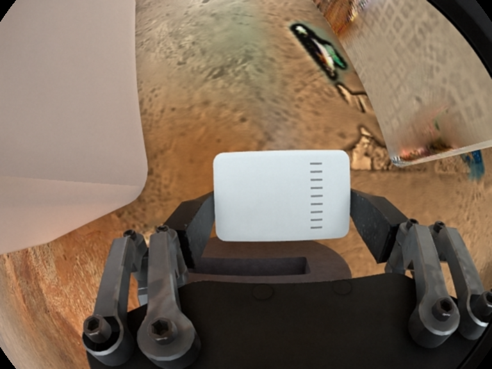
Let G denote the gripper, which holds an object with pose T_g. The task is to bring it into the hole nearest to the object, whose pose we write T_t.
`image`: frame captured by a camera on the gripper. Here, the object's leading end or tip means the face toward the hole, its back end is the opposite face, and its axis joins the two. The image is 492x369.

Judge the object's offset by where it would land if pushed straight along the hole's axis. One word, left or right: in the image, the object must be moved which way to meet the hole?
left
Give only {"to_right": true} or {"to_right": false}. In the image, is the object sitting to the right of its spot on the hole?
{"to_right": true}
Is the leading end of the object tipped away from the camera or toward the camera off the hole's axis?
toward
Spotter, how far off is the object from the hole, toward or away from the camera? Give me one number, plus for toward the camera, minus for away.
-3 mm
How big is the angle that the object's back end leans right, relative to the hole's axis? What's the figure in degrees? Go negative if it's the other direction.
+1.4
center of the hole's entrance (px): [244, 266]
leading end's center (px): [282, 236]
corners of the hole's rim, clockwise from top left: [191, 256], [305, 256], [311, 273], [178, 271]
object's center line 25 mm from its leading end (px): [282, 196]
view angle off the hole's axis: 61.3 degrees
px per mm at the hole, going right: 1.6
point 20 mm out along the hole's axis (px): [242, 237]
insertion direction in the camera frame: [0.06, 0.99, 0.10]
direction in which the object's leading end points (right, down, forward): [0.03, 1.00, 0.03]
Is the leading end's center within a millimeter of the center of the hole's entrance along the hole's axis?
no
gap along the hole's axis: 18 mm
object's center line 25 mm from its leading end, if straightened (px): [282, 197]
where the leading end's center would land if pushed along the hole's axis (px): [282, 262]
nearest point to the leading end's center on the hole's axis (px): [242, 240]
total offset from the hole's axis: 25 mm
